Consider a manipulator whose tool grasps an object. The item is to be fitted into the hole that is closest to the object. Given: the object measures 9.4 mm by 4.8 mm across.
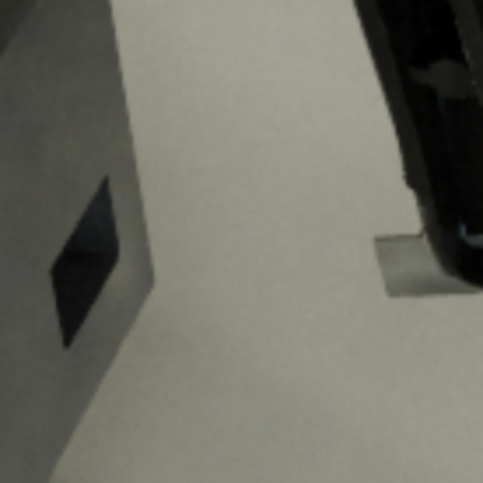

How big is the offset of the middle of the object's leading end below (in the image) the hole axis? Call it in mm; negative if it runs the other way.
-4
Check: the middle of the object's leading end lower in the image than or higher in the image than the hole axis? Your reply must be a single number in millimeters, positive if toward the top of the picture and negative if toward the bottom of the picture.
4
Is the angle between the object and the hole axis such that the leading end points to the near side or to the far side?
Far side
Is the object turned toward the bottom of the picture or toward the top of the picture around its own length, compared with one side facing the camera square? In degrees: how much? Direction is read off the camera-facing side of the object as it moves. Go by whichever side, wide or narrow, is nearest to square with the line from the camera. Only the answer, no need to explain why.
Down, 32°
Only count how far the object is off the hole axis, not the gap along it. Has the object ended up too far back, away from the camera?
Yes
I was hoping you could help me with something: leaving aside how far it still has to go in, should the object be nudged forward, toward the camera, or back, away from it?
forward
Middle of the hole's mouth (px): (86, 262)
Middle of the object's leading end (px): (400, 232)
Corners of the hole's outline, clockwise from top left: (107, 173), (120, 255), (65, 354), (49, 270)
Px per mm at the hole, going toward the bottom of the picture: 15.1
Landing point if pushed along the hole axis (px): (120, 210)
